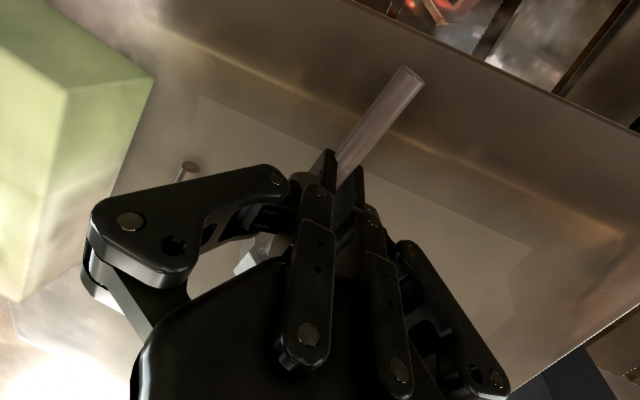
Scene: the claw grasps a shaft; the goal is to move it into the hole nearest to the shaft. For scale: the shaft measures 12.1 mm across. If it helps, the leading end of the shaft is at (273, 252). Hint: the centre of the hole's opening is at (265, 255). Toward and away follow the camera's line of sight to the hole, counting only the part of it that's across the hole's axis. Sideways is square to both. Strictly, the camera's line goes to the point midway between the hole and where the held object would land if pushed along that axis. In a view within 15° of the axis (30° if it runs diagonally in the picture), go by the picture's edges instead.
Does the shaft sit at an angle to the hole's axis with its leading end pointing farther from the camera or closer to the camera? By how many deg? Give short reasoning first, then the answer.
Leading end at (273, 252)
50 mm back along its center line: (316, 197)
If it were straight, that would be at (320, 199)
The difference has a component of 1.8 px closer to the camera
At about 0.89 px/mm, that's 1.8 / 0.89 = 2.0 mm
Its rear end leans asin(2.0 / 50) = 2° that way, so its leading end points farther from the camera
Answer: 2° farther
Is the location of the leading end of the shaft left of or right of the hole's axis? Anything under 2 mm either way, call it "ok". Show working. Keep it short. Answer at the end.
Leading end at (273, 252), hole at (265, 255)
Gap along the axis ≈ 7.0 mm
Pushed straight in, it lands at (267, 258)
Its miss has a component of 4.0 px right
Scale that way ≈ 1.59 px/mm
Offset = 4.0 / 1.59 = 2.5 mm
Answer: Right
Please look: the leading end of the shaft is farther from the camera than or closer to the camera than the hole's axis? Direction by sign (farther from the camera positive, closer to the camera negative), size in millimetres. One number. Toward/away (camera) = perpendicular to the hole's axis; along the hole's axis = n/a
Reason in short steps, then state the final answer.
Leading end at (273, 252), hole at (265, 255)
Gap along the axis ≈ 7.0 mm
Pushed straight in, it lands at (267, 258)
Its miss has a component of 0.3 px closer to the camera
Scale that way ≈ 1.12 px/mm
Offset = 0.3 / 1.12 = 0.3 mm
Answer: -0.3
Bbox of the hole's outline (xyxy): [256, 247, 273, 264]
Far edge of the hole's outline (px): (269, 250)
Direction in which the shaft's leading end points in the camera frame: [-0.54, 0.67, 0.51]
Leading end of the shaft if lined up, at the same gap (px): (270, 249)
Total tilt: 3°
